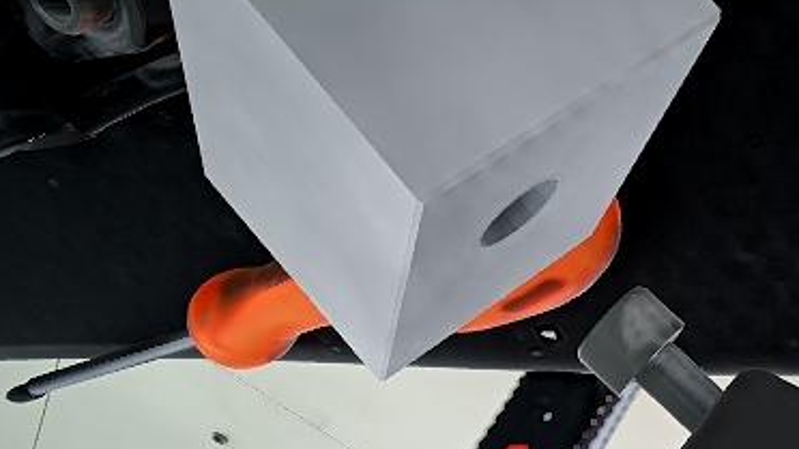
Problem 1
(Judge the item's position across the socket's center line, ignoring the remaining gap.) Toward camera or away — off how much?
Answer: 2.8 mm toward the camera.
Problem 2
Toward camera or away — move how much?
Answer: 2.8 mm away from the camera.
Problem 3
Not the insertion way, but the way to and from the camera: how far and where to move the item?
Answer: 2.8 mm farther from the camera
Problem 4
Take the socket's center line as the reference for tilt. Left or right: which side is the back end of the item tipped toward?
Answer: Right
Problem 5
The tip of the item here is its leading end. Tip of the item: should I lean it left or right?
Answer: Right.
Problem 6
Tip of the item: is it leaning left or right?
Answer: Left.
